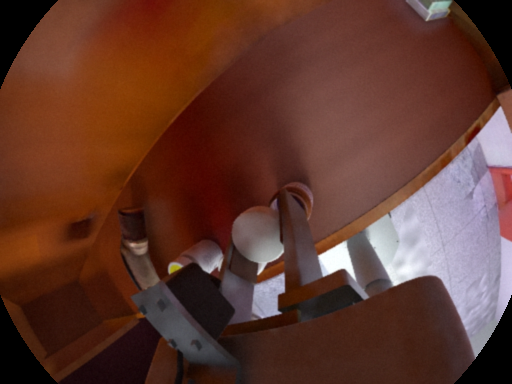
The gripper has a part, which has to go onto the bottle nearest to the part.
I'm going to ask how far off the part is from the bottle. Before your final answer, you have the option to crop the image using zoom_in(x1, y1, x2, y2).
zoom_in(220, 160, 330, 270)
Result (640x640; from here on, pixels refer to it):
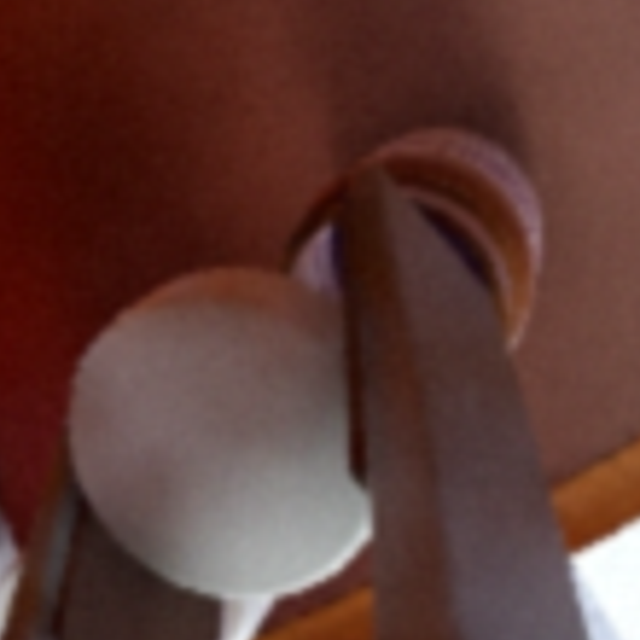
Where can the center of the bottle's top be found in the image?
(387, 313)
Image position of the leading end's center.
(248, 420)
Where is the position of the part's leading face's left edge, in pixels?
(104, 400)
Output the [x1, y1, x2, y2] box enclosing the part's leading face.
[104, 266, 405, 558]
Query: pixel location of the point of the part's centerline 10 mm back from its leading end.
(219, 455)
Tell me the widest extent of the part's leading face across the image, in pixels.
315 px
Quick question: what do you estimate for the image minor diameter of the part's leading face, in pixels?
275 px
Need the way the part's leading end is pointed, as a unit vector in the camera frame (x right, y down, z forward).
[0.35, -0.19, 0.92]
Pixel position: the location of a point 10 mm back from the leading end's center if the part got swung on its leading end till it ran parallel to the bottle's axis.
(222, 451)
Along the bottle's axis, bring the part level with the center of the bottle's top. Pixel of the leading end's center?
(296, 363)
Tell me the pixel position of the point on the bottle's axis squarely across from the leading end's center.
(354, 365)
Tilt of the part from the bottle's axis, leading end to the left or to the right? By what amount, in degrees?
Right, 2.0°
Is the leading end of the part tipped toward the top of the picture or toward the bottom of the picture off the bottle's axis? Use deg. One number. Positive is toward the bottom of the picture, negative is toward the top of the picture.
-2.9
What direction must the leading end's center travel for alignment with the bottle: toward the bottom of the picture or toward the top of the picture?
Up
